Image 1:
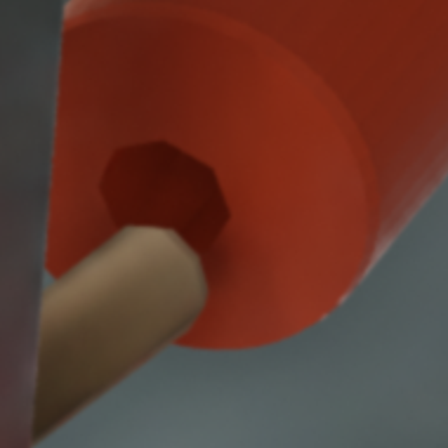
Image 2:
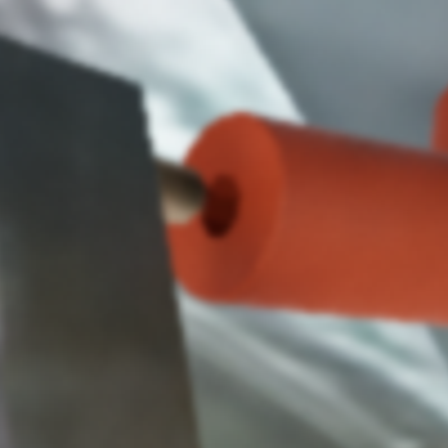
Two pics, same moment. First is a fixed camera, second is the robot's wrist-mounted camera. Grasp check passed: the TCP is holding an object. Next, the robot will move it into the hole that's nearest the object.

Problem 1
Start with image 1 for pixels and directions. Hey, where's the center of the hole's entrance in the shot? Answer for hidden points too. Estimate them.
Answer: (162, 200)

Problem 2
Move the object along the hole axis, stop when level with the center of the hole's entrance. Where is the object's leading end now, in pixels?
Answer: (203, 231)

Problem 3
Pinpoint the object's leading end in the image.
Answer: (176, 264)

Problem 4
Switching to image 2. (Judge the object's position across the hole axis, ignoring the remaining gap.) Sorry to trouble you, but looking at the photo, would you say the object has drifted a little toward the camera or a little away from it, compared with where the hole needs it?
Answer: away

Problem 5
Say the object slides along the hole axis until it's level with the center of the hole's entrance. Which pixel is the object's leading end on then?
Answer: (206, 202)

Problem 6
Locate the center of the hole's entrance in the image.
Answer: (220, 205)

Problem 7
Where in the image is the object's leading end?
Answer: (189, 199)

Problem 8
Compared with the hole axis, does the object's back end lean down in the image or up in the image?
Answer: Up

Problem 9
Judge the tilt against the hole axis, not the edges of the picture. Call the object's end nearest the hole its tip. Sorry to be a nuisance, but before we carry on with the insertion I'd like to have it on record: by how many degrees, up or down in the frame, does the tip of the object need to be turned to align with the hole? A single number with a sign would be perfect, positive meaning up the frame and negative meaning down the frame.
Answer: +7°

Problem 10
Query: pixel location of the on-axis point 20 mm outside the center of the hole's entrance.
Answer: (67, 177)

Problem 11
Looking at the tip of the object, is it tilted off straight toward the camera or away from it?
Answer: Away

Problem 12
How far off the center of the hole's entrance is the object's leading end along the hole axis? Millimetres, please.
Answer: 2.4 mm
